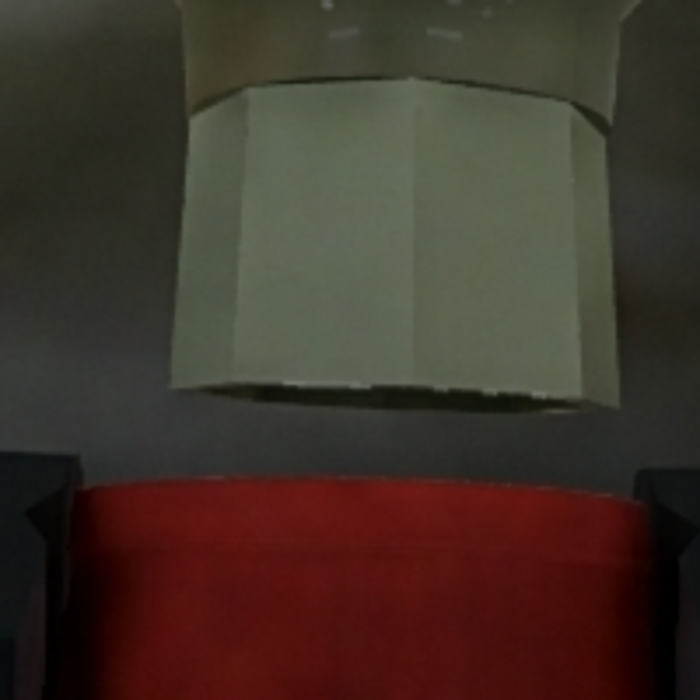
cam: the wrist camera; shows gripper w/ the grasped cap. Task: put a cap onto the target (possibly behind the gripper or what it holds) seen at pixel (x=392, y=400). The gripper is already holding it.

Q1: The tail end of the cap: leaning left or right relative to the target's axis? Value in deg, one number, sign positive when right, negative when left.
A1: 1
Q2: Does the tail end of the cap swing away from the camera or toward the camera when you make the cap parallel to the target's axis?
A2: Away
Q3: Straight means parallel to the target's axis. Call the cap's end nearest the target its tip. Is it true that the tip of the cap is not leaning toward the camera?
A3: Yes
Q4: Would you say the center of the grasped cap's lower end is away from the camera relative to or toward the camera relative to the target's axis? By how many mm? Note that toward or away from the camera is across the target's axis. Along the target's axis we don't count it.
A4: Unclear from this view: probably between 13.0 mm toward and 1.0 mm away. I'd look again from closer, or from another side.
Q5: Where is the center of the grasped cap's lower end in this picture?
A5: (357, 503)
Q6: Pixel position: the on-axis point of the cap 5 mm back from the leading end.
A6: (356, 616)
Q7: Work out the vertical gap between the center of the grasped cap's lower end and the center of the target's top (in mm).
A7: 5.0 mm
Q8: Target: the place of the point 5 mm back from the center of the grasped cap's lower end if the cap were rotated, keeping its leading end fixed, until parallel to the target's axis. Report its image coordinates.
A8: (354, 616)
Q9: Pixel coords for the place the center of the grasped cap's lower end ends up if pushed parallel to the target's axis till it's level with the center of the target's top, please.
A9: (360, 396)
